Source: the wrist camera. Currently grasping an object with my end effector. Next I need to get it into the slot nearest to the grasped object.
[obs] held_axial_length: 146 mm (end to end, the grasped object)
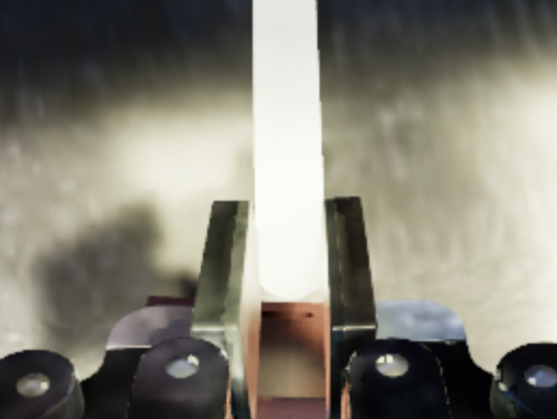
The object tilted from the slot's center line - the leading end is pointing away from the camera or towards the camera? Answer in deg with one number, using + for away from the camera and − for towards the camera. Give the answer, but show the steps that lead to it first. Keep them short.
If it were straight, the object would be seen about 53° from end-on
It's seen about 53° from end-on
Its back end leans 53 - 53 = 0°
Answer: 0
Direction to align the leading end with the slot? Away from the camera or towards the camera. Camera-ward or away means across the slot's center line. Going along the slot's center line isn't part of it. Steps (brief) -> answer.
Leading end at [293, 297], slot at [280, 314]
Gap along the axis ≈ 7.5 mm
Pushed straight in, it lands at [290, 328]
Its miss has a component of 12.4 px towards the camera
Scale that way ≈ 3.18 px/mm
Offset = 12.4 / 3.18 = 3.9 mm
Answer: away
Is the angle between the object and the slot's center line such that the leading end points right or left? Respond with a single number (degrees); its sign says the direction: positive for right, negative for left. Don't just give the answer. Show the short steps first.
Leading end at [293, 297]
50 mm back along its center line: [278, 40]
If it were straight, that would be at [311, 41]
The difference has a component of 32.3 px left
At about 6.32 px/mm, that's 32.3 / 6.32 = 5.1 mm
Its back end leans asin(5.1 / 50) = 6° that way, so its leading end points right
Answer: 6
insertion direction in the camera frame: [-0.06, 0.90, 0.44]
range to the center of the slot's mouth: 15.3 cm
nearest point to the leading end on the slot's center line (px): [282, 284]
